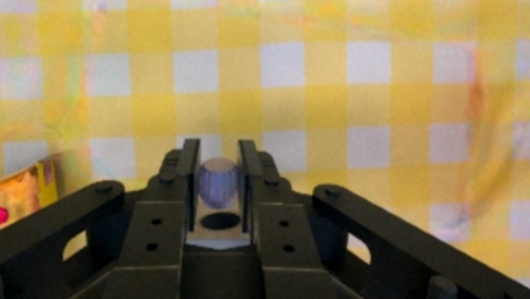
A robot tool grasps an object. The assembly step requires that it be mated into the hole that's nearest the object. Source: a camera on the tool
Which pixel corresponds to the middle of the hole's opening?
[220, 220]

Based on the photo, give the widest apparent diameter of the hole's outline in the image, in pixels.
41 px

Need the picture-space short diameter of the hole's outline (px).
18 px

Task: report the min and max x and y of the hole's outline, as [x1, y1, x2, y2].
[200, 212, 241, 230]

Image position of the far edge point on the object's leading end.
[217, 187]

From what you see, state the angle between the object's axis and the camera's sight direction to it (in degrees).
57°

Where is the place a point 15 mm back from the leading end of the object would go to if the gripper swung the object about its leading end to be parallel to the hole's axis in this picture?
[216, 164]

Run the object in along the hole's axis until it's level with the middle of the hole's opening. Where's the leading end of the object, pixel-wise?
[219, 218]

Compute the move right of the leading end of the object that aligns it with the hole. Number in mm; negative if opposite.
+1

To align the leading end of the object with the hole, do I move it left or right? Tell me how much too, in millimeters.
Right, 1 mm

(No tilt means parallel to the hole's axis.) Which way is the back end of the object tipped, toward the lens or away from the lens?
Toward the lens

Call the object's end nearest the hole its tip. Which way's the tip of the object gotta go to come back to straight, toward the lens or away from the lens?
Toward

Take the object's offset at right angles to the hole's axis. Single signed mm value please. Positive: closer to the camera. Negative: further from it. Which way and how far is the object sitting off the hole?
-3

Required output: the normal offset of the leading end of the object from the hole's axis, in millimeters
3 mm
